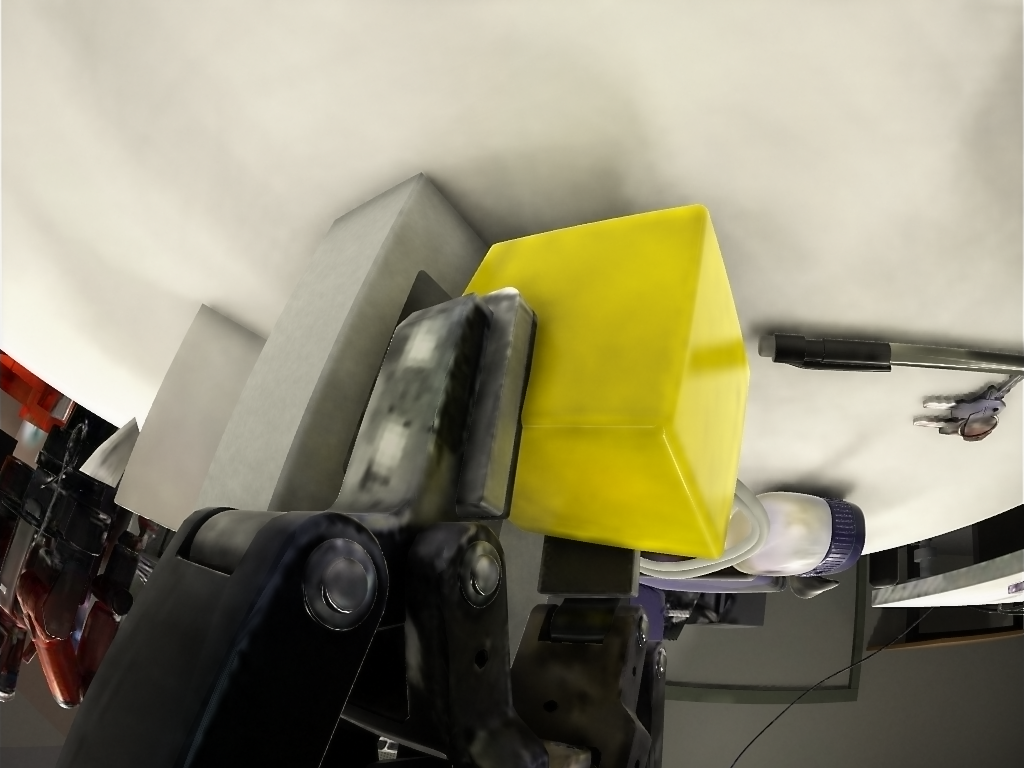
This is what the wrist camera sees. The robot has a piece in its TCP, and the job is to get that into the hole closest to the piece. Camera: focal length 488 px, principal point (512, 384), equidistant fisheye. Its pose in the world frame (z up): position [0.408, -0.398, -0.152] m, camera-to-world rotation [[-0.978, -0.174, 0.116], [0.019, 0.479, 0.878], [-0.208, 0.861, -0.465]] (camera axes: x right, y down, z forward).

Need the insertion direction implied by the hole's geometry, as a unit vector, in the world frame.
[0.85, 0.53, 0.00]
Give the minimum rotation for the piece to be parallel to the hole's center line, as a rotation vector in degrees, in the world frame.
[3, -5, 1]
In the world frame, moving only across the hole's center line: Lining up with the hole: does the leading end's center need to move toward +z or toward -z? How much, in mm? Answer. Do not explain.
6.6 mm +z
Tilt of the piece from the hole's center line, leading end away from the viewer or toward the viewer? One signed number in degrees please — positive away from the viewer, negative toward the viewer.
2
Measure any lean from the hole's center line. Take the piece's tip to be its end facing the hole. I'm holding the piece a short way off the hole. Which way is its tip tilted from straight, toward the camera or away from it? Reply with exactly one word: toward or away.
away
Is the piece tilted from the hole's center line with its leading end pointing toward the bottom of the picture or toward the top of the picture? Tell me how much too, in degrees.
5° up
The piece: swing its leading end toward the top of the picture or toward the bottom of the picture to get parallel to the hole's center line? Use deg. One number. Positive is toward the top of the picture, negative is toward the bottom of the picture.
-5
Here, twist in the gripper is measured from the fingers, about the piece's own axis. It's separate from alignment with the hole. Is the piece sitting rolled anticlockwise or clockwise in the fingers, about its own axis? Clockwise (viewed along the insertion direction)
clockwise
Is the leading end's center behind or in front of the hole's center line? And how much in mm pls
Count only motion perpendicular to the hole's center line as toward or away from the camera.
5.3 mm behind
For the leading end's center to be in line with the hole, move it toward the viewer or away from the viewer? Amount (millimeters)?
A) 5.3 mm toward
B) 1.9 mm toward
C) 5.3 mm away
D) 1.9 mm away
A
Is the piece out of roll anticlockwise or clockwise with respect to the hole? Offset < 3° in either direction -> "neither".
clockwise
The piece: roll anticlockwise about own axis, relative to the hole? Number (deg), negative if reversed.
-7
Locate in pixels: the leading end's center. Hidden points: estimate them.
(505, 392)
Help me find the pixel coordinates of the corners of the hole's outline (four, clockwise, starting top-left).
(420, 266), (534, 380), (496, 549), (340, 473)
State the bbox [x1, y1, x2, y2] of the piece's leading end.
[388, 242, 577, 531]
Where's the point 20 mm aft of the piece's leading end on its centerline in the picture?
(582, 391)
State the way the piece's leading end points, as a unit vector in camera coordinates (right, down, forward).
[-0.80, 0.02, 0.59]
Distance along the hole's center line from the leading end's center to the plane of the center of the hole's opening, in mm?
10.3 mm
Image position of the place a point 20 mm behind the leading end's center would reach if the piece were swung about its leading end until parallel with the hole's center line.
(583, 382)
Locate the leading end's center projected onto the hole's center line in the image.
(493, 413)
